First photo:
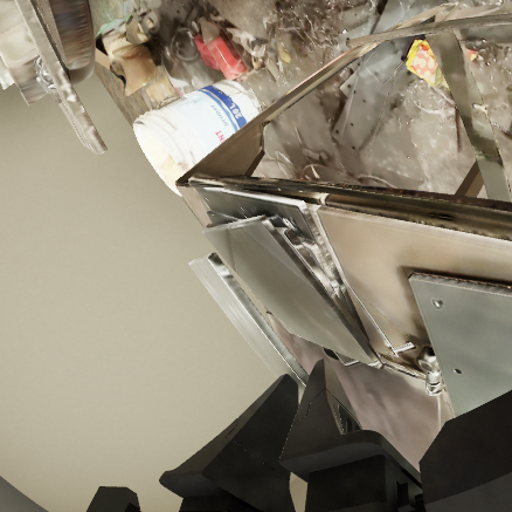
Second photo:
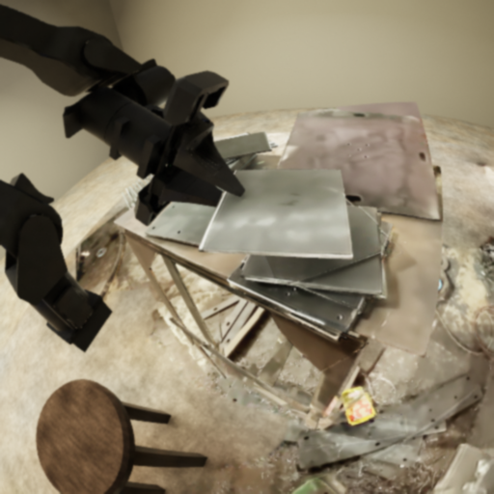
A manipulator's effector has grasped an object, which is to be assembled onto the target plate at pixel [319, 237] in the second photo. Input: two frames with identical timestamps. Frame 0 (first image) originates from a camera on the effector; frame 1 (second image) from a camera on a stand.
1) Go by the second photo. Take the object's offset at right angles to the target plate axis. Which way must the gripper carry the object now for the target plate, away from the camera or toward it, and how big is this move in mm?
Toward the camera, 7.2 mm.
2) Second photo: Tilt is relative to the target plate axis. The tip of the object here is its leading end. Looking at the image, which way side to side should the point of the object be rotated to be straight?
Right
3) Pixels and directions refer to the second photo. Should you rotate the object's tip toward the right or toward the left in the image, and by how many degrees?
Toward the right, 3°
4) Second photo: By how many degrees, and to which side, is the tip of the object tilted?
3° to the left
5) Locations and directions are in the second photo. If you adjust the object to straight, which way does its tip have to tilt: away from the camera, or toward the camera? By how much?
Toward the camera, 6 degrees
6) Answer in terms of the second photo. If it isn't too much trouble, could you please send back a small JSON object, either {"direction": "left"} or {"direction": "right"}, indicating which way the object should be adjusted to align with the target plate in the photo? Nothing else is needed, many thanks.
{"direction": "right"}
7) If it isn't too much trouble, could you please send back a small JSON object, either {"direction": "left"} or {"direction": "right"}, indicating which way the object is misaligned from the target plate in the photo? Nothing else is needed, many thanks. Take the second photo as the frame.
{"direction": "left"}
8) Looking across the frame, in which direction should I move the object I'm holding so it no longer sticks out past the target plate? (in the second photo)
To the right.
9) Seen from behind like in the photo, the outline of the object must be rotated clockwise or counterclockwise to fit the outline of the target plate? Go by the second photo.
clockwise
